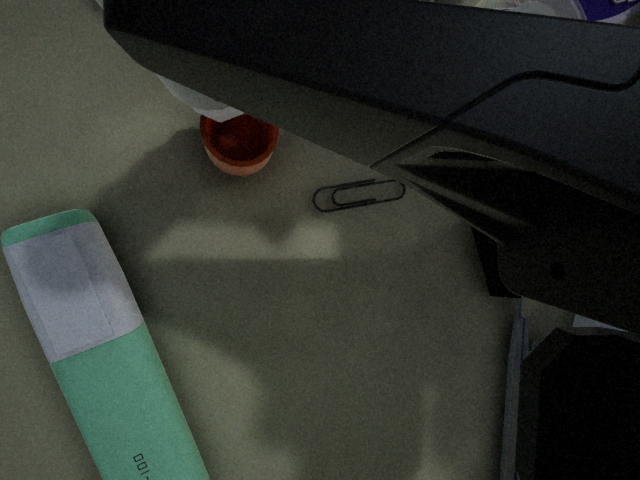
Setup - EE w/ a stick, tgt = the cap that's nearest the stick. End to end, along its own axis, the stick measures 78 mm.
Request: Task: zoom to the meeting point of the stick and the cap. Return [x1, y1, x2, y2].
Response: [120, 0, 330, 210]
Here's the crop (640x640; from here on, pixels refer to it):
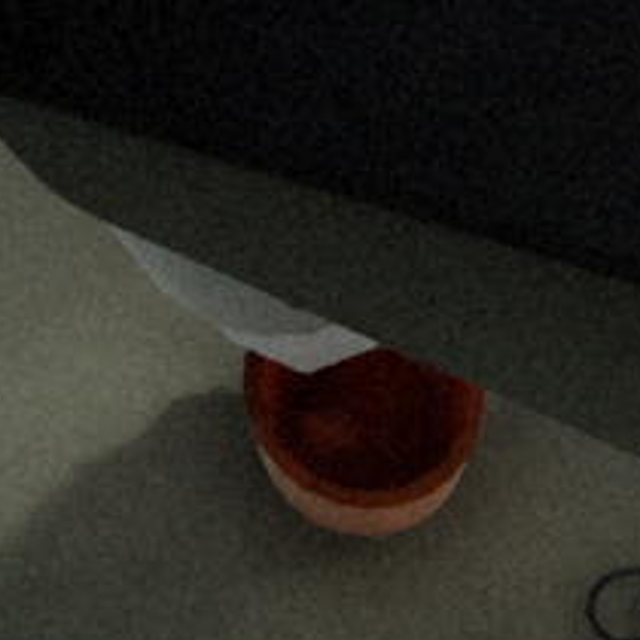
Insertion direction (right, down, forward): [-0.23, -0.04, 0.97]

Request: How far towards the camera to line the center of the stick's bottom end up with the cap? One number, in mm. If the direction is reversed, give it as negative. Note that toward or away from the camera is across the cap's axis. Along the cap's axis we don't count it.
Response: 8.1

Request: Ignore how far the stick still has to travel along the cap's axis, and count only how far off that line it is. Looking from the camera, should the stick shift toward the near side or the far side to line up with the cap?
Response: Near side
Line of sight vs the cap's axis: 15.1 deg

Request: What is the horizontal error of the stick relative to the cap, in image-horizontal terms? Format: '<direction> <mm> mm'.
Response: left 5.0 mm
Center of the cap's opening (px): (367, 389)
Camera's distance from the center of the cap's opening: 10.5 cm
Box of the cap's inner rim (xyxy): [260, 285, 468, 492]
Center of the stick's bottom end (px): (303, 270)
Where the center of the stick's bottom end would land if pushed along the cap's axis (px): (306, 295)

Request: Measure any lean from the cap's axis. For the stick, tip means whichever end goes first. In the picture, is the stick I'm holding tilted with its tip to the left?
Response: No

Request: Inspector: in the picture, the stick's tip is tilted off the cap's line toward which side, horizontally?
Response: Right
